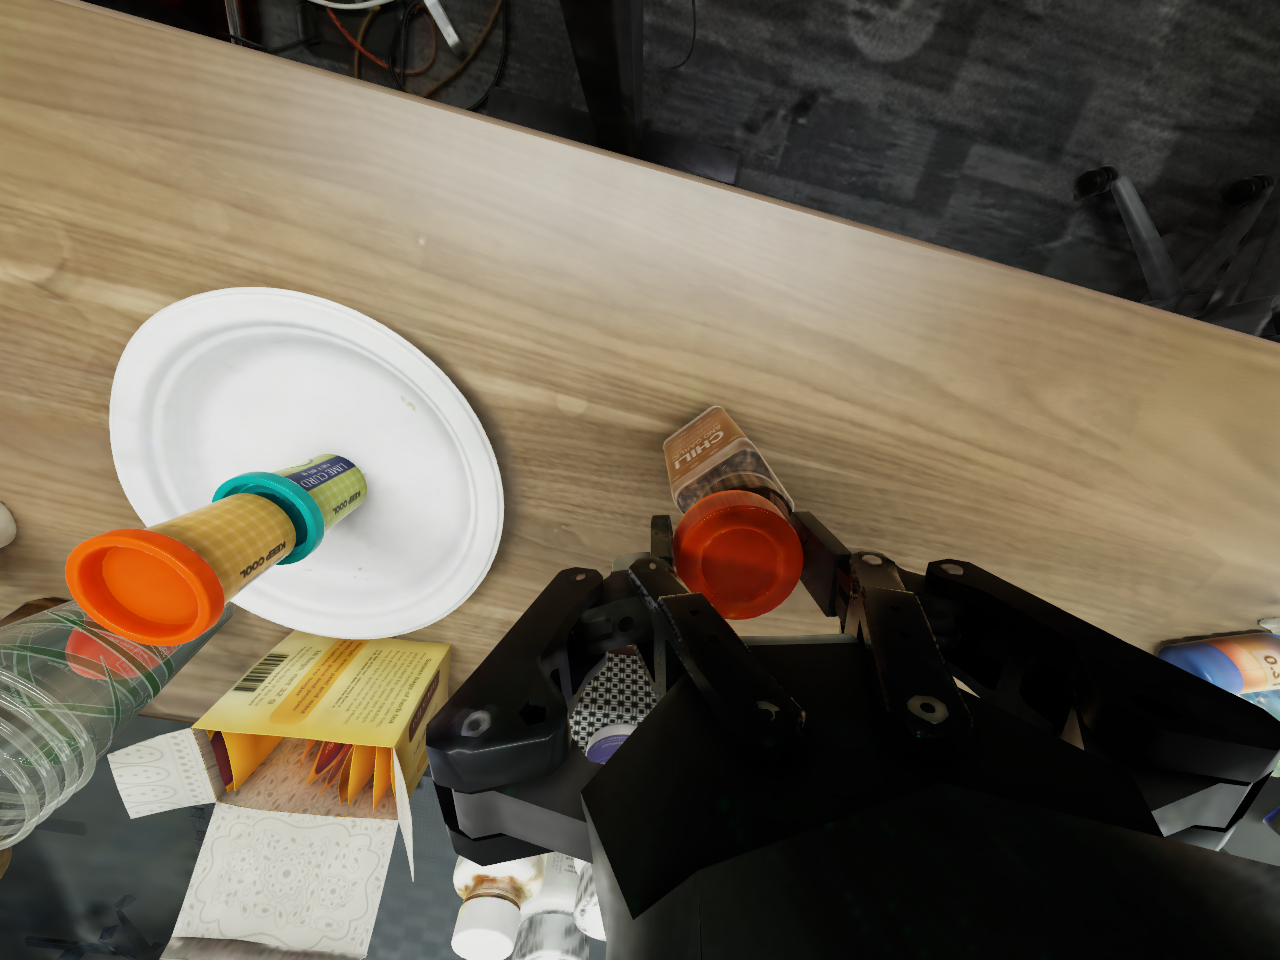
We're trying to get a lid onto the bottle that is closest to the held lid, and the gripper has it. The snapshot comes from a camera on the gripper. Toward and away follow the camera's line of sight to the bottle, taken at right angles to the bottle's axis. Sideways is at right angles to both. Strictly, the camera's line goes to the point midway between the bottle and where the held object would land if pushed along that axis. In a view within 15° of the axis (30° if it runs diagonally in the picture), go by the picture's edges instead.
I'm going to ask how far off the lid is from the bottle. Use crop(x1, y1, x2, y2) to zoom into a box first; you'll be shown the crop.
crop(580, 450, 800, 670)
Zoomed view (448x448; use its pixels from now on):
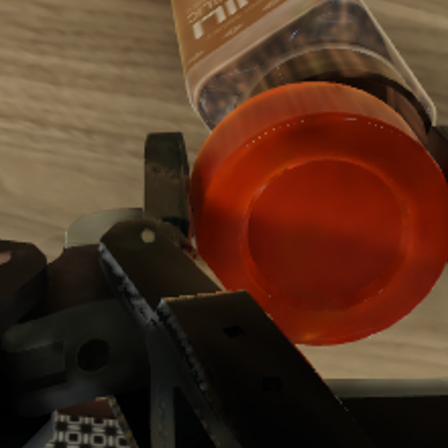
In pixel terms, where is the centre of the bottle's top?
(339, 158)
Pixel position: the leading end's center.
(307, 195)
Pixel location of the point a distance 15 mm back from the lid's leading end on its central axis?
(324, 232)
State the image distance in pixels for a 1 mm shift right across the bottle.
5.3
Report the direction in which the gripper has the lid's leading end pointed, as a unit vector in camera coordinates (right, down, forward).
[0.02, -0.27, 0.96]
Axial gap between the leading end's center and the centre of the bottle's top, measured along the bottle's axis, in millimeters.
8.3 mm
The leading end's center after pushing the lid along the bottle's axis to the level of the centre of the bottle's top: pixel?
(299, 173)
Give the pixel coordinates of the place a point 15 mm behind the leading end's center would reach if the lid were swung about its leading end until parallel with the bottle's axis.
(325, 240)
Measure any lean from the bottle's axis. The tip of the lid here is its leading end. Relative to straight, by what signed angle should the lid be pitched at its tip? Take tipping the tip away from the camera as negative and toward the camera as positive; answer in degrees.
+6°
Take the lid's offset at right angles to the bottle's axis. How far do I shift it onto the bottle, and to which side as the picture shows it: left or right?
8.1 mm to the right
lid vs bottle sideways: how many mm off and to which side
8.1 mm, left
